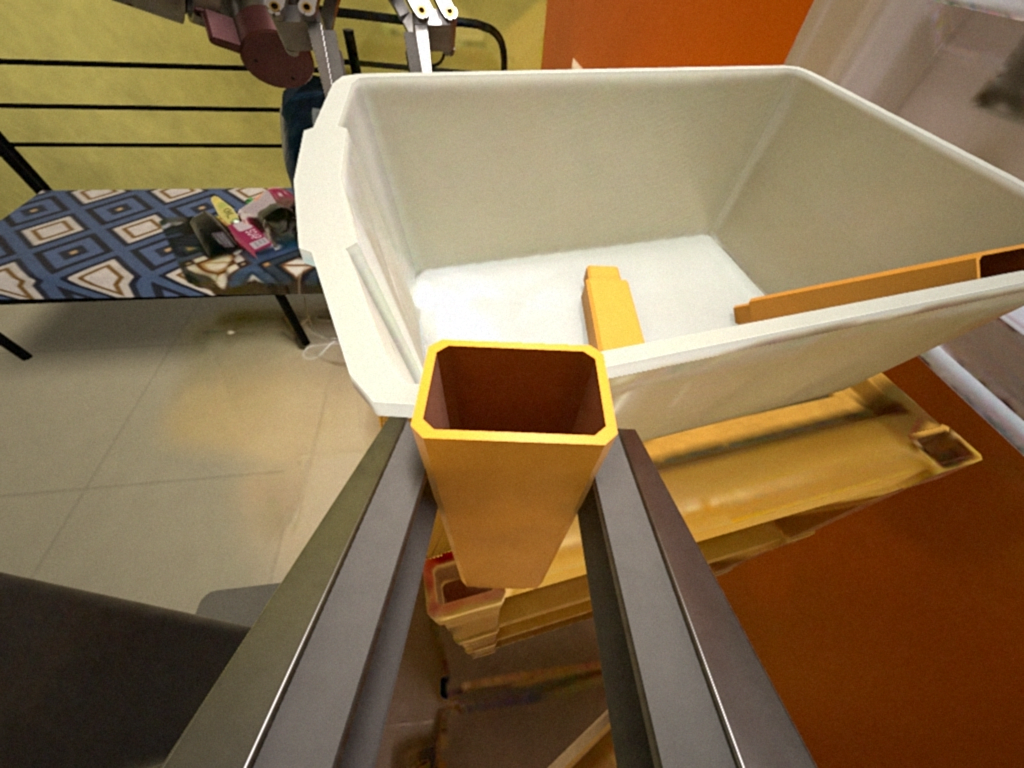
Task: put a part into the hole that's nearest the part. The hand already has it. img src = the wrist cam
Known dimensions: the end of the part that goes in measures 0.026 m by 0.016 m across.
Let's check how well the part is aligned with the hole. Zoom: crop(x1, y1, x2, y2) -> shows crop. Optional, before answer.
crop(380, 470, 590, 680)
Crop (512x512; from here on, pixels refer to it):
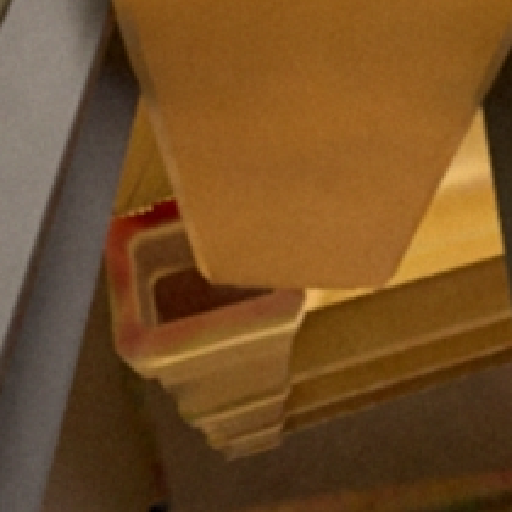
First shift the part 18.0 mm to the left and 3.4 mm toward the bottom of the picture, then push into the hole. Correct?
Not yet. Roll the part 16 deg anticlockwise, as seen from its back end. Then make that move, and slide it straight in.
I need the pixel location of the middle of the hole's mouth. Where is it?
(203, 262)
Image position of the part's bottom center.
(297, 242)
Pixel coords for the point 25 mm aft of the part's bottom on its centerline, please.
(299, 209)
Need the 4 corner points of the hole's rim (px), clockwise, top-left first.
(126, 234), (262, 198), (282, 291), (138, 332)
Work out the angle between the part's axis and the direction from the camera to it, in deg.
12 deg
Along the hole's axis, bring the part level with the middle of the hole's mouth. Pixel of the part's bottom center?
(296, 244)
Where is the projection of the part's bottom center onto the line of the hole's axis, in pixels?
(202, 260)
